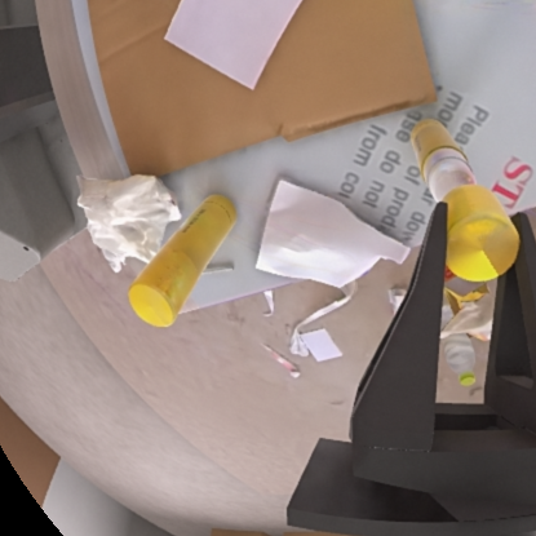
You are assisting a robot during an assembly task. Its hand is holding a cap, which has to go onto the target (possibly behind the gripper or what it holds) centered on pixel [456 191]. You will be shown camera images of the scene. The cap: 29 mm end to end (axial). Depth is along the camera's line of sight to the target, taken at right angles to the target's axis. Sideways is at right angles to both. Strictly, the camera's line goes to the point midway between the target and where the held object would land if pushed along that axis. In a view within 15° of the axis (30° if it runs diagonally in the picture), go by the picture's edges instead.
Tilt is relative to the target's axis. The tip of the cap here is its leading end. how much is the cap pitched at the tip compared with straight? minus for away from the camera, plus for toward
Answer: -4°

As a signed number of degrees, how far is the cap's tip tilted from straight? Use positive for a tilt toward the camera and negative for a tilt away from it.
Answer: -4°

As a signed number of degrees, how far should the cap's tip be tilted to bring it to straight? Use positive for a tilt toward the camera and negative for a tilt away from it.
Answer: +4°

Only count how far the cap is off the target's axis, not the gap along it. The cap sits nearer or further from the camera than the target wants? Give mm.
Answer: Further, 3.8 mm.

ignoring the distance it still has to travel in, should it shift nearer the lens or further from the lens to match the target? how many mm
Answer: nearer the lens, 3.8 mm

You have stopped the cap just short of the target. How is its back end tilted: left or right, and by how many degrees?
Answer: Left, 3°

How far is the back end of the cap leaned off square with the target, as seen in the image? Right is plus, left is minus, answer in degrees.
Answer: -3°
